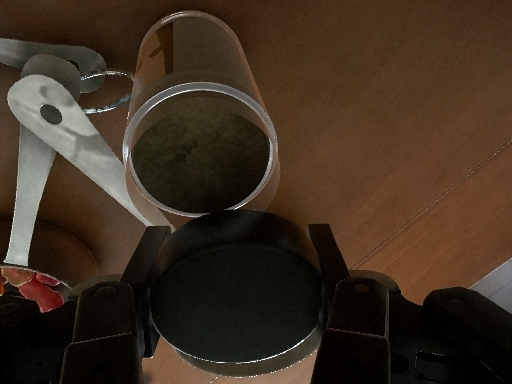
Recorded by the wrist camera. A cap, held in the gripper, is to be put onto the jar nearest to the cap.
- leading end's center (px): (237, 274)
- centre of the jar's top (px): (202, 160)
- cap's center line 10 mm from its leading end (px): (238, 302)
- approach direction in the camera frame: [-0.15, -0.57, 0.81]
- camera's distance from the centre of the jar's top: 12.9 cm
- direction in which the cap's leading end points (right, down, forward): [-0.07, -0.57, 0.82]
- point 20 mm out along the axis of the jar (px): (207, 202)
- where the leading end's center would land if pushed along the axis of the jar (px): (229, 226)
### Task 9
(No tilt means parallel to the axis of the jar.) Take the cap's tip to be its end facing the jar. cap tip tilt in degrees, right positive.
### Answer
5
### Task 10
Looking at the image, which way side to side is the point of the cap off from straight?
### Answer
Right
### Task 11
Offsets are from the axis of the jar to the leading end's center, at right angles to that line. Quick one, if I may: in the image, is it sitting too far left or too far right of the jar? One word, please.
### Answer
right
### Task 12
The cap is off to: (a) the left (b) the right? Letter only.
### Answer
b
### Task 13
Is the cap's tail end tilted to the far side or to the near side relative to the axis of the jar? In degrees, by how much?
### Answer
1 degree to the near side
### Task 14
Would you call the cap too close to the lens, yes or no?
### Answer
No
